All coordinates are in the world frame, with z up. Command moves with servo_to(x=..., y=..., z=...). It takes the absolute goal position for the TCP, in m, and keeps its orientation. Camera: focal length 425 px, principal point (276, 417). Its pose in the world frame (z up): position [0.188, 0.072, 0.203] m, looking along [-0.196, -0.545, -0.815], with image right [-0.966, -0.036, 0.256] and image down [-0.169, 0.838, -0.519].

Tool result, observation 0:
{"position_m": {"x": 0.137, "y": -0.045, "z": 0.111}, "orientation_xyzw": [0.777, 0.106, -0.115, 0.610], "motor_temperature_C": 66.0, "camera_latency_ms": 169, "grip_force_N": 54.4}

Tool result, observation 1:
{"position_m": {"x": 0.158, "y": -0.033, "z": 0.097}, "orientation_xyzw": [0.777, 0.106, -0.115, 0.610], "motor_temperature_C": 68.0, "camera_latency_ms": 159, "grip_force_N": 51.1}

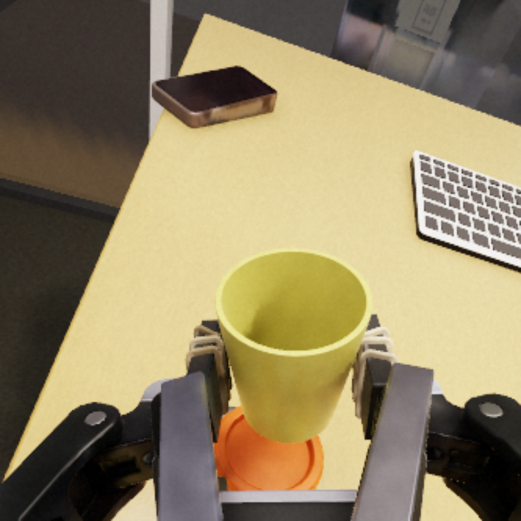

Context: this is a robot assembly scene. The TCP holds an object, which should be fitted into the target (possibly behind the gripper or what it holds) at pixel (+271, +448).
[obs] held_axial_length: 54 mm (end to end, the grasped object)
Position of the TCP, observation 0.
{"x": 0.137, "y": -0.045, "z": 0.111}
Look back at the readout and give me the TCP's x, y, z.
{"x": 0.158, "y": -0.033, "z": 0.097}
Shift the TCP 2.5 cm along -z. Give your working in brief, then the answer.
Now at {"x": 0.158, "y": -0.033, "z": 0.097}
Move by {"x": 0.000, "y": 0.000, "z": -0.025}
x: 0.158 + 0.000 = 0.158
y: -0.033 + 0.000 = -0.033
z: 0.097 - 0.025 = 0.072
So: servo_to(x=0.158, y=-0.033, z=0.072)
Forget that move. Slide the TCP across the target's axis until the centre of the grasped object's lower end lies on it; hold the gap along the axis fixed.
servo_to(x=0.158, y=-0.027, z=0.097)
